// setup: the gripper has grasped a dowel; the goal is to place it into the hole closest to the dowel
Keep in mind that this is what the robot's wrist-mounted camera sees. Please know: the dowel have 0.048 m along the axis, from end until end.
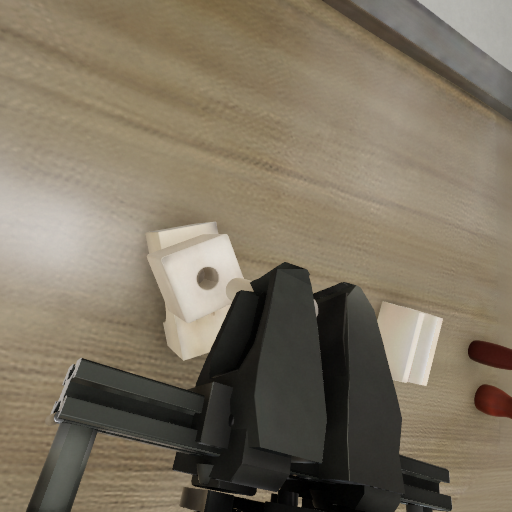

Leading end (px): (236, 289)
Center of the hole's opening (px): (208, 278)
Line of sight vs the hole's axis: 20.6°
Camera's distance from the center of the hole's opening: 16.7 cm
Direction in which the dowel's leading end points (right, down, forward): [-0.42, -0.05, 0.91]
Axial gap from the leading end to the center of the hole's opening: 19.8 mm
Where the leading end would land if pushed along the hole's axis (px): (217, 284)
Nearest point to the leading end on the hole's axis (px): (226, 283)
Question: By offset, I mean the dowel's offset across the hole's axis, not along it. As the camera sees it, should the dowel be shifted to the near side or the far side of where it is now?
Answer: the near side
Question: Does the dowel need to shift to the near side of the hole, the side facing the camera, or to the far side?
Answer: near
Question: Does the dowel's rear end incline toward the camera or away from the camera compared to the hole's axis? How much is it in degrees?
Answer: Hard to tell from this view: probably between 21.0° toward and 8.0° away. I'd look again from closer, or from another side.
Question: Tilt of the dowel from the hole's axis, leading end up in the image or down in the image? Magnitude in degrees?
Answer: Hard to tell from this view: somewhere between 24.0° up and 6.0° down. A closer look or another angle would help.
